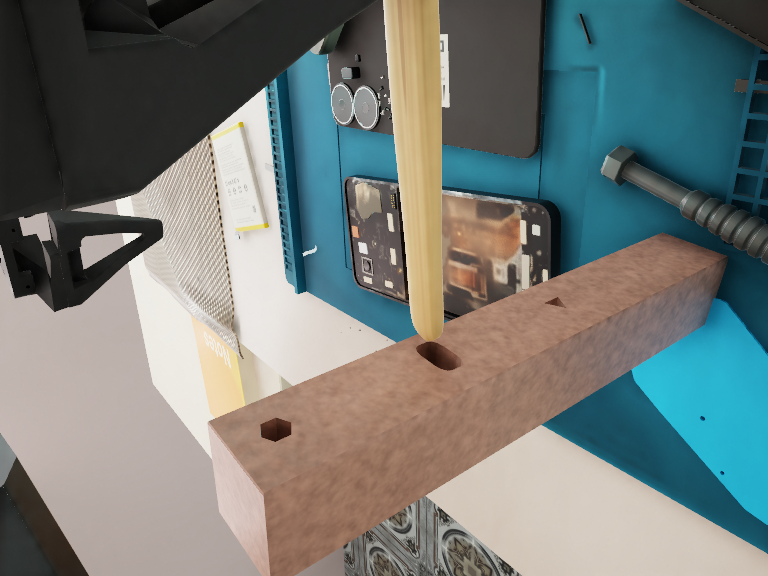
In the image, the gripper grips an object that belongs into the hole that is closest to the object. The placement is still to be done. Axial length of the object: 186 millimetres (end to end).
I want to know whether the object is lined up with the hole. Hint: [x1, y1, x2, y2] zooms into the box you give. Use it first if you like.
[340, 220, 520, 400]
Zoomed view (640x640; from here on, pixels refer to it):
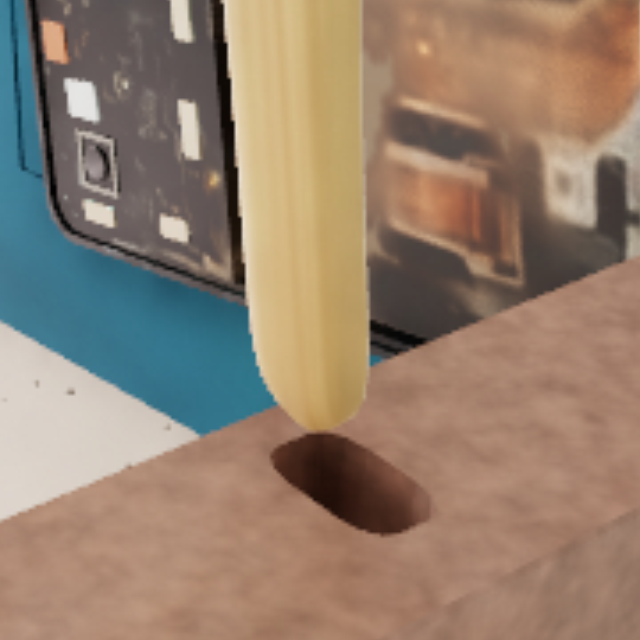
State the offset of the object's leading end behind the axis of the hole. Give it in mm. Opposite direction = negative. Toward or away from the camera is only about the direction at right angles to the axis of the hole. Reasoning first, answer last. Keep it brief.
Leading end at (312, 418), hole at (352, 482)
Gap along the axis ≈ 5.8 mm
Pushed straight in, it lands at (307, 484)
Its miss has a component of 6.6 px toward the viewer
Scale that way ≈ 7.82 px/mm
Offset = 6.6 / 7.82 = 0.8 mm
So: -0.8
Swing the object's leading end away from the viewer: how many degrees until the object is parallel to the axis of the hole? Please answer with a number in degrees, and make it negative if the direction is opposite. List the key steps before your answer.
Leading end at (312, 418)
30 mm back along its center line: (292, 52)
If it were straight, that would be at (343, 35)
The difference has a component of 16.8 px toward the viewer
At about 6.16 px/mm, that's 16.8 / 6.16 = 2.7 mm
Its tail end leans asin(2.7 / 30) = 5° that way, so its leading end points away from the viewer
So: -5
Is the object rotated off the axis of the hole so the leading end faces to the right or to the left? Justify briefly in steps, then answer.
Leading end at (312, 418)
30 mm back along its center line: (292, 52)
If it were straight, that would be at (343, 35)
The difference has a component of 48.4 px to the left
At about 15.41 px/mm, that's 48.4 / 15.41 = 3.1 mm
Its tail end leans asin(3.1 / 30) = 6° that way, so its leading end points to the right
So: Right
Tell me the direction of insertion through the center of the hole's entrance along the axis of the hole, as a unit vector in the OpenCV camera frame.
[-0.03, 0.88, 0.48]
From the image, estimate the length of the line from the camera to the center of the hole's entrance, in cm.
16.2 cm
